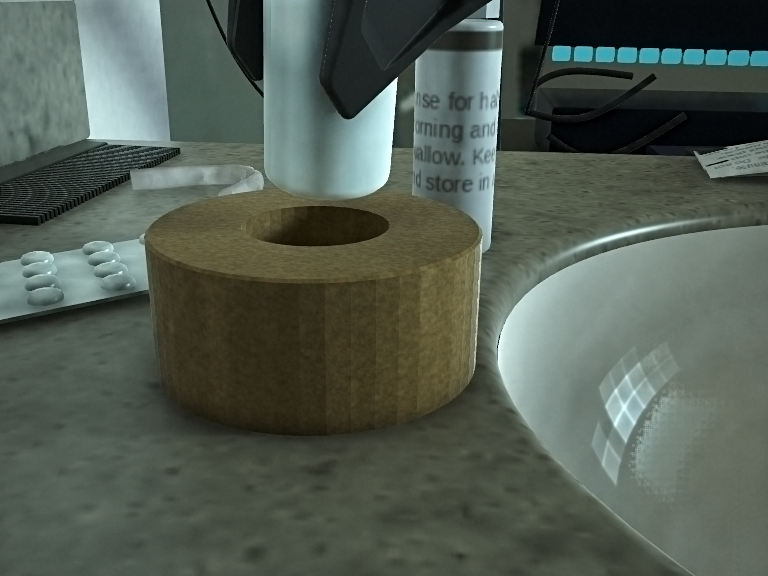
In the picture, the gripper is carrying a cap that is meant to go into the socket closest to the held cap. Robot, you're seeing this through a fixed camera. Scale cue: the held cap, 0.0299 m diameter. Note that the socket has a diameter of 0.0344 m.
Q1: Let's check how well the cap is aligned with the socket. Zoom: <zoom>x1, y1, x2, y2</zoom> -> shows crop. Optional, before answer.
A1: <zoom>160, 0, 490, 330</zoom>
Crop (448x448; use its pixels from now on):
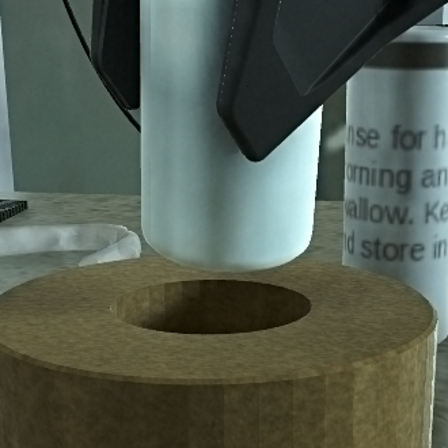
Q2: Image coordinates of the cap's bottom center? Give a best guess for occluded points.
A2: (226, 240)
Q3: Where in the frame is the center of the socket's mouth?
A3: (211, 304)
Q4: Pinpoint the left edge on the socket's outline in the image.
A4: (110, 305)
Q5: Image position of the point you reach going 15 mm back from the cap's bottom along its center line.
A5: (229, 159)
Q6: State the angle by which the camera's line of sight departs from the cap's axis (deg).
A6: 67°
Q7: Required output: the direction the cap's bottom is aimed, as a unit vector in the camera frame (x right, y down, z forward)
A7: [-0.07, 0.86, 0.51]
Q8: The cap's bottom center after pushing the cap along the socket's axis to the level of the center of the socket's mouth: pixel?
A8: (227, 291)
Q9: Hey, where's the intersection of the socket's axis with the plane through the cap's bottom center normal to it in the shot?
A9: (210, 251)
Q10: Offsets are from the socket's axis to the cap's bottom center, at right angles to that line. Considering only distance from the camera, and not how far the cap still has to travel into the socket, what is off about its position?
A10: It is too far from the camera
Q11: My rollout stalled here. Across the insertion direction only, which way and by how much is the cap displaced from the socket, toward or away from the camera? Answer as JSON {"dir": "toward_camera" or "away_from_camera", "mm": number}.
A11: {"dir": "away_from_camera", "mm": 8.5}
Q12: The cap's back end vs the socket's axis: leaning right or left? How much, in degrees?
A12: Right, 3°
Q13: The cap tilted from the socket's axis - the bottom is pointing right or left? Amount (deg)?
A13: Left, 3°
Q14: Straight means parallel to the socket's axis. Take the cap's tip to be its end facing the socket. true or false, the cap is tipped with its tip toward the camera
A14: false
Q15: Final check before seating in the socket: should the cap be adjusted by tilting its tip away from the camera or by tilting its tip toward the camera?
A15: It should be adjusted by tilting its tip 11° toward the camera.
